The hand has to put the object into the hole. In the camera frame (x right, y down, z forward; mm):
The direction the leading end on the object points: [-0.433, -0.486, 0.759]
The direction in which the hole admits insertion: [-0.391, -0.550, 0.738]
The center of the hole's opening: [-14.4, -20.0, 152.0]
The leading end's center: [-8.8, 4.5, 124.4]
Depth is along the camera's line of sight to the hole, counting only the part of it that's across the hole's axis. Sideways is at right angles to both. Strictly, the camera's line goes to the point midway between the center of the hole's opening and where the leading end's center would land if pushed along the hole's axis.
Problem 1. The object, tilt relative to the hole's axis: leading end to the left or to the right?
left
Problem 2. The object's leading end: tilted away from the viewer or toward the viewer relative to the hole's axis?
away
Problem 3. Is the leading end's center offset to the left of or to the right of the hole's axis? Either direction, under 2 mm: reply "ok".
left
